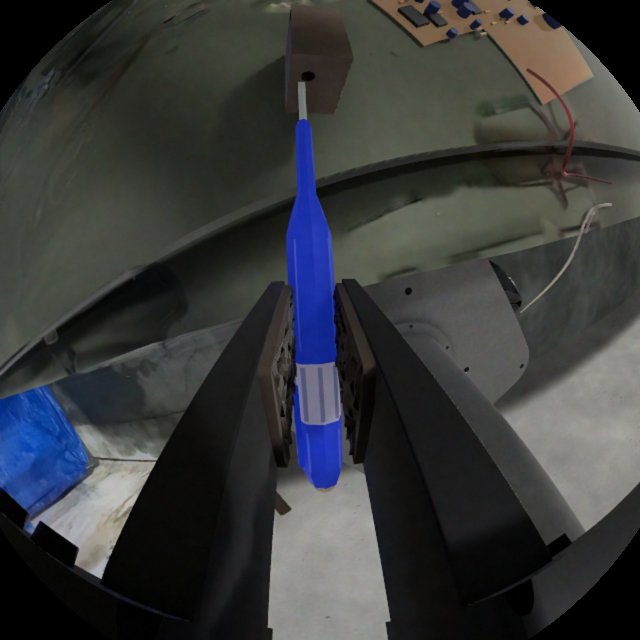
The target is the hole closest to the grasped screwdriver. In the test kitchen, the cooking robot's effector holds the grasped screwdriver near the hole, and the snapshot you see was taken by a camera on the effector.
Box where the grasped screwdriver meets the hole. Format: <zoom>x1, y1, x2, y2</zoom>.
<zoom>270, 50, 370, 150</zoom>
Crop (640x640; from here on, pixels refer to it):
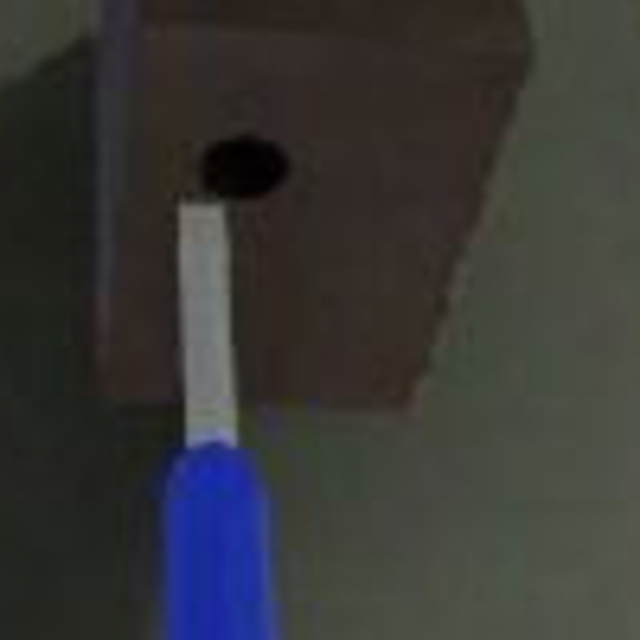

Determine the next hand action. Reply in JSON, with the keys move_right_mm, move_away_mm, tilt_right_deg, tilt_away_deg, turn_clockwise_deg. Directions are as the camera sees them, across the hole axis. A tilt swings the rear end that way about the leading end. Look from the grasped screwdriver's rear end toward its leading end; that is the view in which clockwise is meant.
{"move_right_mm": 3.0, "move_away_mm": 2.1, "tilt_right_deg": 0, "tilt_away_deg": 1, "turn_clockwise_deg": 0}
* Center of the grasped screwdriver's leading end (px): [201, 204]
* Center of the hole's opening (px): [242, 169]
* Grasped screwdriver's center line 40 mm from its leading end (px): [220, 622]
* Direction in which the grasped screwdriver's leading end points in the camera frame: [-0.06, -1.00, -0.01]
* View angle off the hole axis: 38°
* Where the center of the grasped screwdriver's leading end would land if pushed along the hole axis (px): [198, 151]
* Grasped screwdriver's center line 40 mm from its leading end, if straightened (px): [225, 625]
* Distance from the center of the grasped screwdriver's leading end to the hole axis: 3.6 mm
